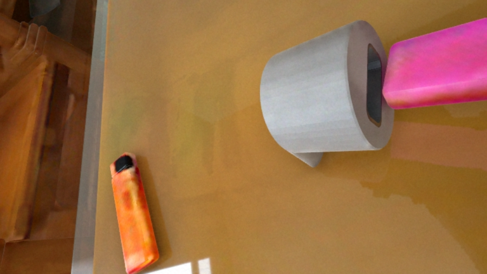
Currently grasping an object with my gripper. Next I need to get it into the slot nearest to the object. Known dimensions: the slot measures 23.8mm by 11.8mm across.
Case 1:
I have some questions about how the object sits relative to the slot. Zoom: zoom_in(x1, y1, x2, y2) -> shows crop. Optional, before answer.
zoom_in(310, 0, 480, 170)
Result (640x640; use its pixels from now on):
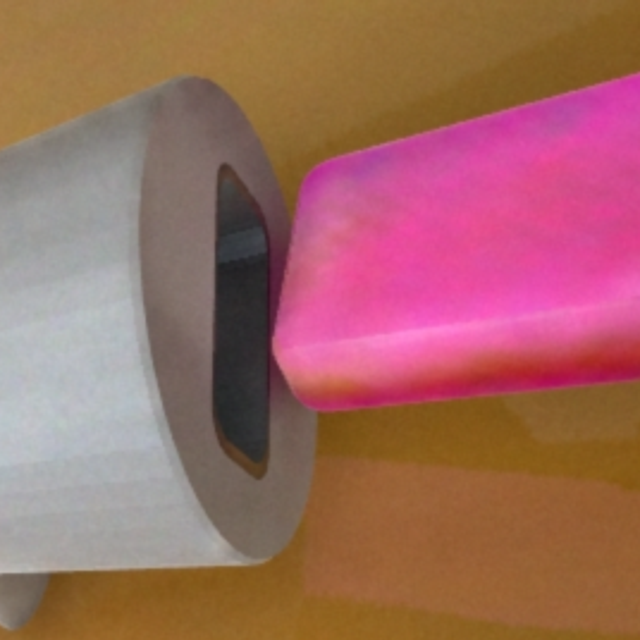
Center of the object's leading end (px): (295, 289)
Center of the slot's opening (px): (243, 321)
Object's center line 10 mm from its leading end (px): (431, 264)
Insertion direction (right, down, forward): [-0.68, 0.08, 0.72]
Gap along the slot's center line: 1.9 mm
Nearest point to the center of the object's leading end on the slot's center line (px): (268, 315)
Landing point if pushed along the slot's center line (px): (272, 295)

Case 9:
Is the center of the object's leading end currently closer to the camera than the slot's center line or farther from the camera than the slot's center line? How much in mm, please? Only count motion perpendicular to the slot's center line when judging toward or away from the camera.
9.0 mm farther

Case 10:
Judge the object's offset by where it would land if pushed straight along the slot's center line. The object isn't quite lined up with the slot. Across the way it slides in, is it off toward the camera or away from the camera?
away

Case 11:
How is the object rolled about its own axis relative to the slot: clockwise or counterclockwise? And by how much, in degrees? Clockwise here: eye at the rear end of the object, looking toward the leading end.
15° clockwise

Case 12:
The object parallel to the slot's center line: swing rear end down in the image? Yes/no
No

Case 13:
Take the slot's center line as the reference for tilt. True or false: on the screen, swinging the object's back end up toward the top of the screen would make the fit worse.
False
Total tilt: 3°
